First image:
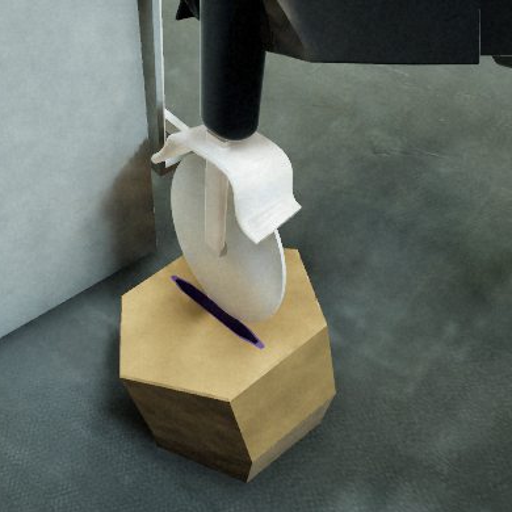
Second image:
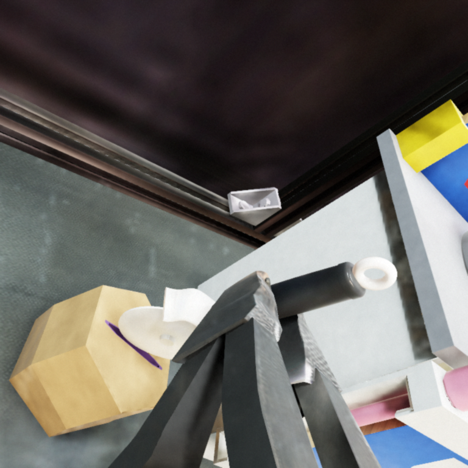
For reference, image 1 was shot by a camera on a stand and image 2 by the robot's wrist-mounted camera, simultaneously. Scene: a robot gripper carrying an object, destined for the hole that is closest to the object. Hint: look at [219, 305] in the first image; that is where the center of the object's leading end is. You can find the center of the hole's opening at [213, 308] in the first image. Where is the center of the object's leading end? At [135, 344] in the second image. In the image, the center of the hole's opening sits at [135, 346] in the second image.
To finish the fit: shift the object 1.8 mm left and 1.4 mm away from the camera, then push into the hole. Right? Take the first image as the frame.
Not yet. Tilt the object's back end 15° left and 4° away from the camera, pivoting on its leading end. Then make that move, and slide it straight in.
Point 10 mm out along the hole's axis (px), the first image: [203, 281]
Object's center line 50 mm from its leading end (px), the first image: [228, 123]
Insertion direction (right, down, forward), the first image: [0.26, 0.68, 0.68]
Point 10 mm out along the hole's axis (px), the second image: [153, 340]
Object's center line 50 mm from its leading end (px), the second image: [221, 320]
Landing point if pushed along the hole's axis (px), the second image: [132, 346]
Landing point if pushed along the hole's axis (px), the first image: [220, 309]
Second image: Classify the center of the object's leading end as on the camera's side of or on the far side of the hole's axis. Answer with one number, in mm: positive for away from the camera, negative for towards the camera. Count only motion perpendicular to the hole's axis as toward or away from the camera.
-2.2
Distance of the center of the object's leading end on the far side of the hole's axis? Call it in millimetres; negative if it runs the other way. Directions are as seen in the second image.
-2.2
